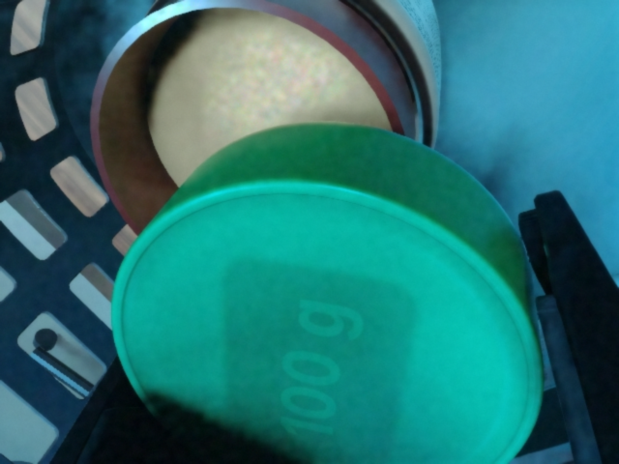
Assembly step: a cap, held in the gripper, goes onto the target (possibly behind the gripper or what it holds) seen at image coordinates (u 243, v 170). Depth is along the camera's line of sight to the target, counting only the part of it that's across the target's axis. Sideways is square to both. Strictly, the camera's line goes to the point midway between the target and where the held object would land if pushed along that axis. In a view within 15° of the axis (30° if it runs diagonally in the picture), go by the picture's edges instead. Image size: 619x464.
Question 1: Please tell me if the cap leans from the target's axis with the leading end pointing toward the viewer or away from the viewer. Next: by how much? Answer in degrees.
2 deg away

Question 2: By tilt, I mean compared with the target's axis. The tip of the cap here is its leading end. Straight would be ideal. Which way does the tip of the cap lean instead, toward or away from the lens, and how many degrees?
Away from the lens, 2°

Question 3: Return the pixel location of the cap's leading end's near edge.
x=421, y=142

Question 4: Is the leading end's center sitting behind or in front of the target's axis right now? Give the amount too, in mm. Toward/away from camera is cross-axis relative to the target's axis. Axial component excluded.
12.1 mm behind

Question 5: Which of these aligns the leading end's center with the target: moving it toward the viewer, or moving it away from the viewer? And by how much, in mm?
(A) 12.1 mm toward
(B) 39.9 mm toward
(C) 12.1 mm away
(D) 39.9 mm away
A

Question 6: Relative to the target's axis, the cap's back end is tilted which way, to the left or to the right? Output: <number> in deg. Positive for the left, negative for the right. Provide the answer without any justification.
1

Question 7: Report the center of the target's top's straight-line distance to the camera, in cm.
10.2 cm

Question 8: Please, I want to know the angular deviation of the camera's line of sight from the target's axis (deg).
33

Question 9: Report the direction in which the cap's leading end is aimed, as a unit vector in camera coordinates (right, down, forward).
[0.22, -0.50, 0.83]

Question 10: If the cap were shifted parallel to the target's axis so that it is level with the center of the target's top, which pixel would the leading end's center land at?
x=341, y=273

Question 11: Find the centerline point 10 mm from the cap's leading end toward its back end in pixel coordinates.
x=323, y=335

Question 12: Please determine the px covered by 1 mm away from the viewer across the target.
4.7

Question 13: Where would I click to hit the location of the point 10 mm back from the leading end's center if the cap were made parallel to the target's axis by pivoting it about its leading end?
x=324, y=336

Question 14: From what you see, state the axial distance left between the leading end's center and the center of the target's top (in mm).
7.9
